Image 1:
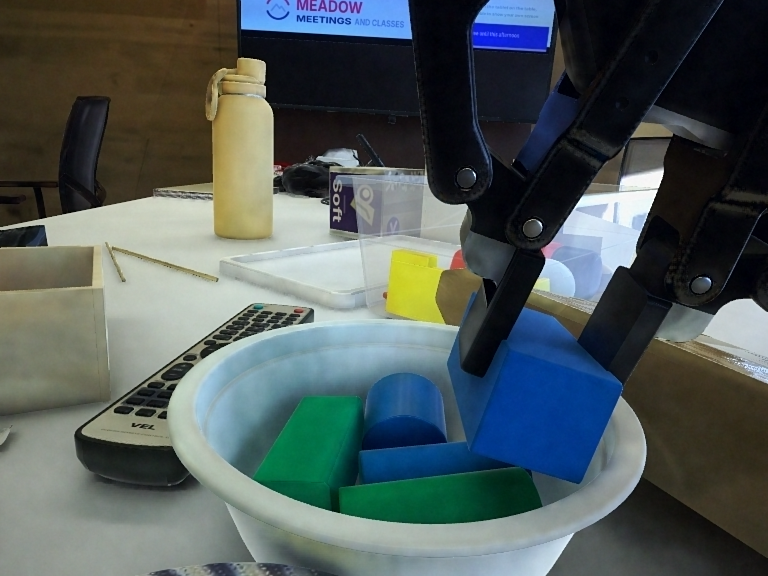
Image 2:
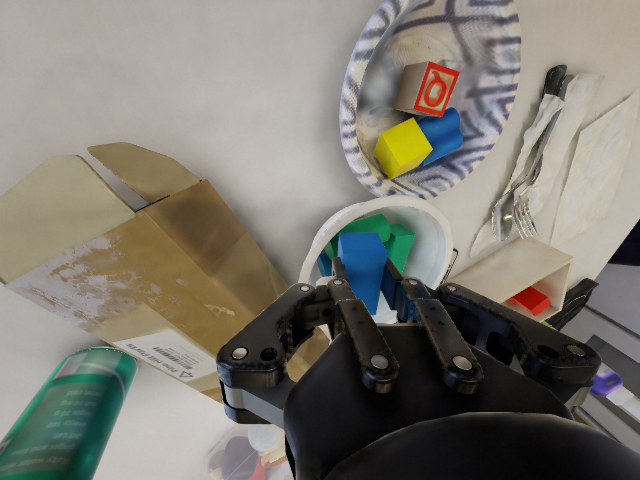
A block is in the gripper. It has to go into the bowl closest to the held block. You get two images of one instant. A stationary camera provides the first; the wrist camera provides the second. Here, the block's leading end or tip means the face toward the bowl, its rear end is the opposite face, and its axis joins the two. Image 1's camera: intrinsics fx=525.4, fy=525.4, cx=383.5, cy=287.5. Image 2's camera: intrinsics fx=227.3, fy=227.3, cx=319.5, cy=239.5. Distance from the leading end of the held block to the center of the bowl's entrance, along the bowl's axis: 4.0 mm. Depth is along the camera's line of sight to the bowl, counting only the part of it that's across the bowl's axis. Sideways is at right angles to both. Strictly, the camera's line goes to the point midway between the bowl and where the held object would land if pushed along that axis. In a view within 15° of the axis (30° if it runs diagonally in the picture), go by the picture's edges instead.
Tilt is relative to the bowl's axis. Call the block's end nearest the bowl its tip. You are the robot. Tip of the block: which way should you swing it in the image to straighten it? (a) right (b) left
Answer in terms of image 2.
b
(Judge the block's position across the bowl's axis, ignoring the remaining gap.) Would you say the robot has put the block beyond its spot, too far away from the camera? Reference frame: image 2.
No
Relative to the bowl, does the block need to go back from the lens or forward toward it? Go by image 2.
Back from the lens, 35.3 mm.
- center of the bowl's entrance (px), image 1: (405, 388)
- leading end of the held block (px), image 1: (501, 414)
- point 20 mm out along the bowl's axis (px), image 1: (409, 335)
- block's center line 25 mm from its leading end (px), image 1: (530, 341)
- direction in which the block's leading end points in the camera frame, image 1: [-0.30, 0.93, 0.23]
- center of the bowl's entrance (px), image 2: (379, 276)
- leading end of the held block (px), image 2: (354, 263)
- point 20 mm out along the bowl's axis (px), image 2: (391, 290)
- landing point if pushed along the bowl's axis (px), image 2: (353, 260)
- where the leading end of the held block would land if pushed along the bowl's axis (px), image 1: (499, 426)
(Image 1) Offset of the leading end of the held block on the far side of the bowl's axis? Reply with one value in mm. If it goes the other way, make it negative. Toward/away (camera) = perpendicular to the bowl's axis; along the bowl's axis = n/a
-18.8
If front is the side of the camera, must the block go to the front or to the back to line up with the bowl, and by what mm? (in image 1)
To the back, 18.8 mm.
